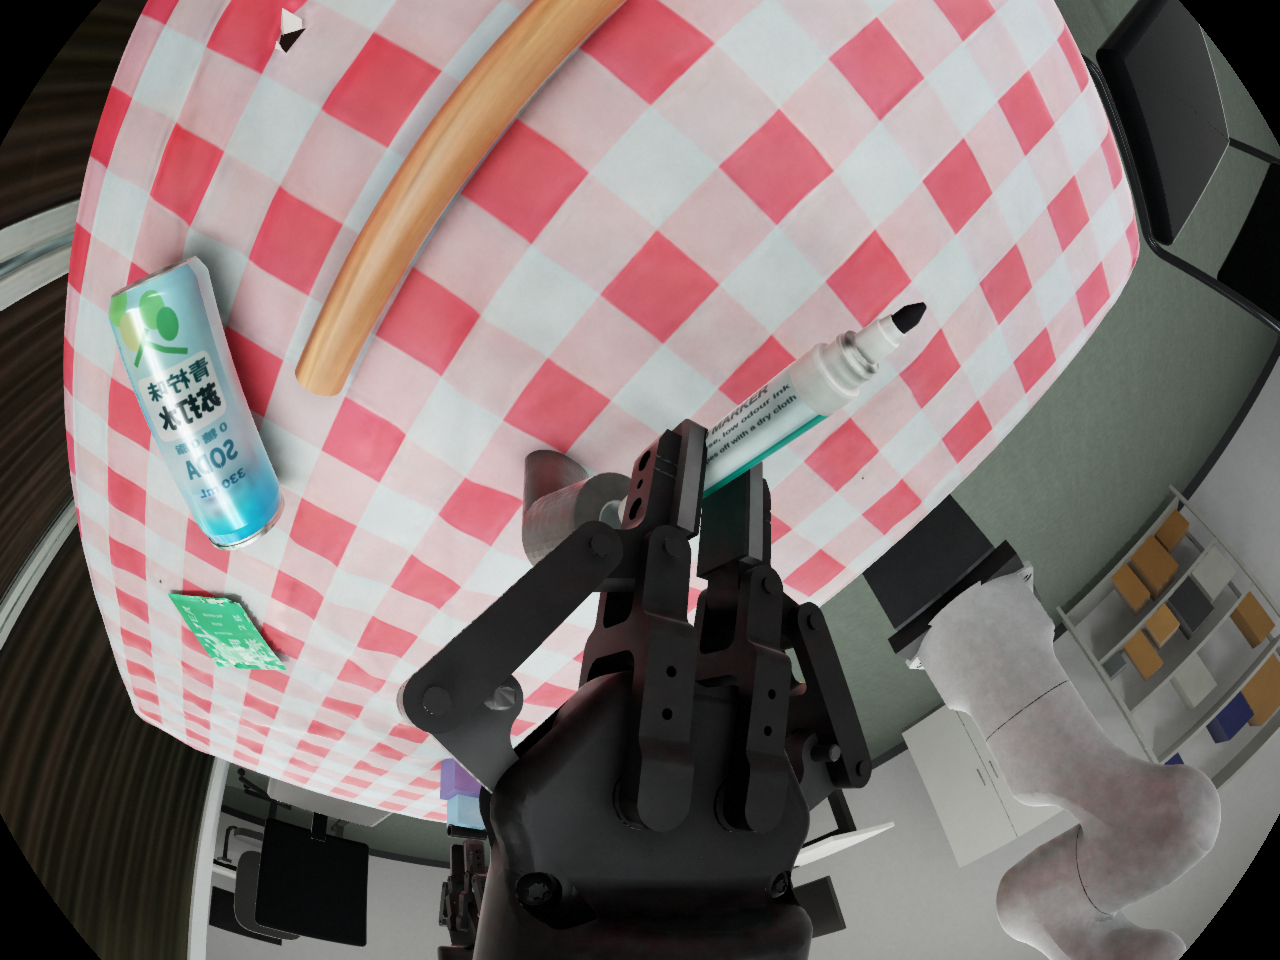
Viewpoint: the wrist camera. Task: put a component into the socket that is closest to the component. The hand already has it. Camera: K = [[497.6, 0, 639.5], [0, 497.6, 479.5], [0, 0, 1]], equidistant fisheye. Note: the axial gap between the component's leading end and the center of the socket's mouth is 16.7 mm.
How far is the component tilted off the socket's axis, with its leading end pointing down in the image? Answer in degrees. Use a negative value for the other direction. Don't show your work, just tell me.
12

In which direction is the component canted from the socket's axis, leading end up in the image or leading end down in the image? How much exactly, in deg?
12° down

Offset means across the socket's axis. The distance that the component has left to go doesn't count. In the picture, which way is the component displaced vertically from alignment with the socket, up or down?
Up

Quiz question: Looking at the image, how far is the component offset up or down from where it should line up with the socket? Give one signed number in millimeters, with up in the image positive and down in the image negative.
+1.0 mm

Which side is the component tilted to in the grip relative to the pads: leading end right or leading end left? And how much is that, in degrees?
0°

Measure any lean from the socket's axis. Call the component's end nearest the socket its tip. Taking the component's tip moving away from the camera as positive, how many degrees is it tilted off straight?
5°

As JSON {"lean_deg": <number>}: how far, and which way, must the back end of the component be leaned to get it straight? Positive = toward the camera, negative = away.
{"lean_deg": -5}

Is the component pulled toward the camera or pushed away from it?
pulled

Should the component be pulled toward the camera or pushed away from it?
pushed

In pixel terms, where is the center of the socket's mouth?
(618, 523)

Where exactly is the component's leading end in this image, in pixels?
(635, 516)

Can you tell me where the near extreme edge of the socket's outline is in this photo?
(601, 527)

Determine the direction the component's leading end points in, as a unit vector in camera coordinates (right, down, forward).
[-0.49, 0.40, 0.77]

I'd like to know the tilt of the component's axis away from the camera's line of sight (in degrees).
37

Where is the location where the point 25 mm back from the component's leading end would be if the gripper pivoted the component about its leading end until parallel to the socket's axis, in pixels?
(680, 504)

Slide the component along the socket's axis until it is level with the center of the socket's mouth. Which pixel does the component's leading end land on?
(609, 522)
